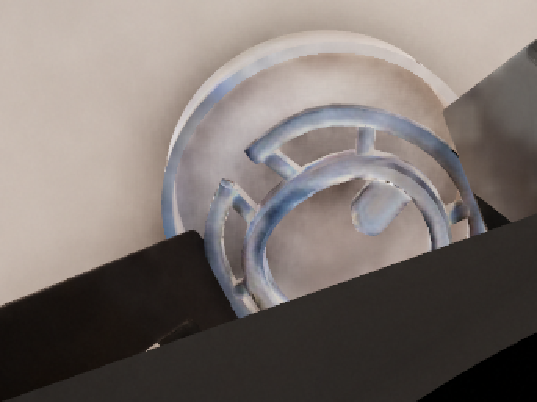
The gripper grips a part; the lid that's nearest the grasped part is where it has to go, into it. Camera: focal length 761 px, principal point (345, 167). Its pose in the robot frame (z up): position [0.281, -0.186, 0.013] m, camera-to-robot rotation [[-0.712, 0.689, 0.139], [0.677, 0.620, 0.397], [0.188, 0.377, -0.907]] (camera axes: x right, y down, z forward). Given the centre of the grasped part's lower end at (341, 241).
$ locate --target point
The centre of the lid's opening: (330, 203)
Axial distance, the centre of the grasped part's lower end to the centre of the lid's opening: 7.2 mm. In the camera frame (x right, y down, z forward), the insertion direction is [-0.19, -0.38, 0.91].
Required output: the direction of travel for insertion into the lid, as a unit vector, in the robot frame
[0.00, 0.00, -1.00]
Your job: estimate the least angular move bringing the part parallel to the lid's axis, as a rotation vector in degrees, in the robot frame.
[-7, -8, 0]
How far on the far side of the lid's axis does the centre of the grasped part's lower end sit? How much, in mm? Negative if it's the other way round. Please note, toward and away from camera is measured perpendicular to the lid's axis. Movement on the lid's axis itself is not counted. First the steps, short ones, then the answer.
Leading end at (341, 241), lid at (330, 203)
Gap along the axis ≈ 7.2 mm
Pushed straight in, it lands at (332, 218)
Its miss has a component of 14.7 px away from the camera
Scale that way ≈ 6.11 px/mm
Offset = 14.7 / 6.11 = 2.4 mm
Answer: 2.4
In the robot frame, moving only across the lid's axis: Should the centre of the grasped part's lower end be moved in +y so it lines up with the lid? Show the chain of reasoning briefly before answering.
Move right ≈ 0.5 mm, along [-0.91, 0.42, 0.00]
Move away from the camera ≈ -2.4 mm, along [0.42, 0.91, 0.00]
y: 0.5 × 0.42 + -2.4 × 0.91 = -2.0 mm
Answer: no
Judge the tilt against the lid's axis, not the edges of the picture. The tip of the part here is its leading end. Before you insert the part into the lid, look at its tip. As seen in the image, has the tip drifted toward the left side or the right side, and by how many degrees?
The right side, 10 degrees
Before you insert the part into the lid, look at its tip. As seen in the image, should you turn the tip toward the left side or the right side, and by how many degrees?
The left side, 10 degrees
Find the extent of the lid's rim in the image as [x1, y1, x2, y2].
[172, 53, 475, 334]
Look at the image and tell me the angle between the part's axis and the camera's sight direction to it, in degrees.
28
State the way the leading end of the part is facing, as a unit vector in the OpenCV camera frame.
[-0.01, -0.39, 0.92]
